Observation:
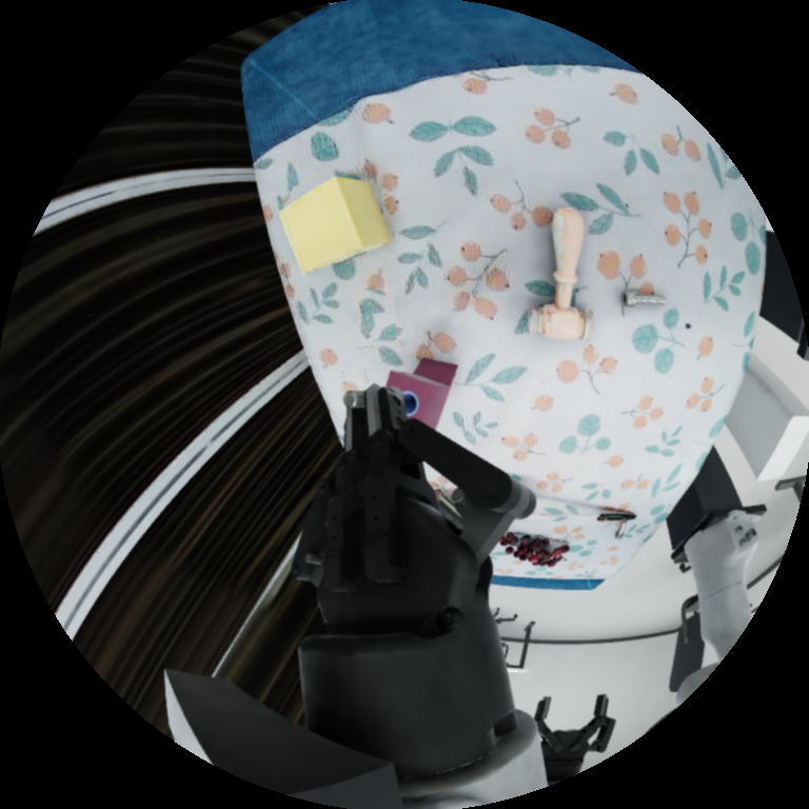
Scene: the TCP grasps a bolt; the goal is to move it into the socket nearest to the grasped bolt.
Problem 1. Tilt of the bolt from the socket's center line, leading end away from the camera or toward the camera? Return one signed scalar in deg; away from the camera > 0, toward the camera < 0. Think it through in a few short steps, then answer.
If it were straight, the bolt would be seen about 25° from end-on
It's seen about 30° from end-on
Its rear end leans 30 - 25 = 5° away from the camera, so its leading end points toward the camera
Final answer: -5
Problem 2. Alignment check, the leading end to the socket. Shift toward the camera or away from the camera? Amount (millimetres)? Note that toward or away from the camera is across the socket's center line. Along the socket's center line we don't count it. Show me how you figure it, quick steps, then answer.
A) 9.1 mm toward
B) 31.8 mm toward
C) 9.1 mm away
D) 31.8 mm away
Leading end at [394, 398], socket at [407, 403]
Gap along the axis ≈ 42.7 mm
Pushed straight in, it lands at [416, 396]
Its miss has a component of 10.0 px toward the camera
Scale that way ≈ 1.1 px/mm
Offset = 10.0 / 1.1 = 9.1 mm
Final answer: C
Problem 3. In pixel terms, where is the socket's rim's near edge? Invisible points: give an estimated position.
[416, 402]
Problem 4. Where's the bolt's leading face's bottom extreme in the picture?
[395, 409]
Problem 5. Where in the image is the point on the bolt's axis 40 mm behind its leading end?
[359, 399]
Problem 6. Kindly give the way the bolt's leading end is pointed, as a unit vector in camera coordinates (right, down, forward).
[0.48, -0.03, 0.88]
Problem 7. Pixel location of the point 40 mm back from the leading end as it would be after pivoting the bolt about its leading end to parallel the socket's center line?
[364, 400]
